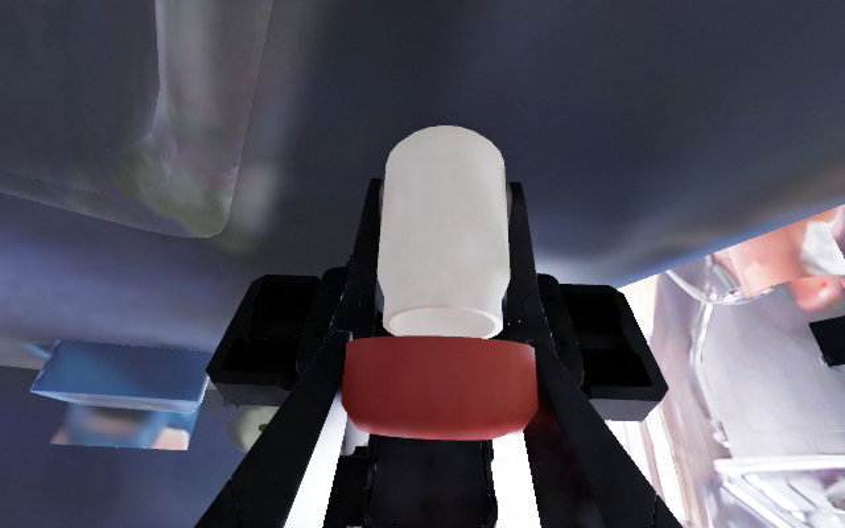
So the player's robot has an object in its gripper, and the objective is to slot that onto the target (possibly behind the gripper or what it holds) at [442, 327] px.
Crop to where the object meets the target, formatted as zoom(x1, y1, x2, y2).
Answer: zoom(290, 160, 650, 520)
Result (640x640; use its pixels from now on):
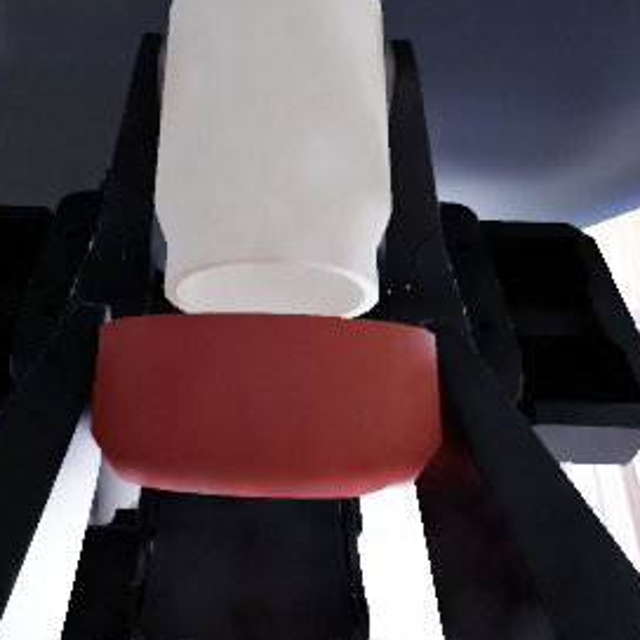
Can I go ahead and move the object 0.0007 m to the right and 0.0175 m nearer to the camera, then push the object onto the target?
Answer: Not yet. That move goes the wrong way. Tilt the object's rear end 9° nearer to the camera, pivoting on its leading end. Shift the object 0.0007 m to the right and 0.0175 m further from the camera. Then push it straight on.
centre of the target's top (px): (270, 297)
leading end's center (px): (264, 336)
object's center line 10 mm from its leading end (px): (263, 418)
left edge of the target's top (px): (163, 294)
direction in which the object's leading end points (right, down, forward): [0.03, -0.94, 0.33]
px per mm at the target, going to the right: 6.3
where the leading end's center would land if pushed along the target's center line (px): (266, 256)
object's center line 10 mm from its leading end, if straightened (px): (262, 417)
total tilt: 9°
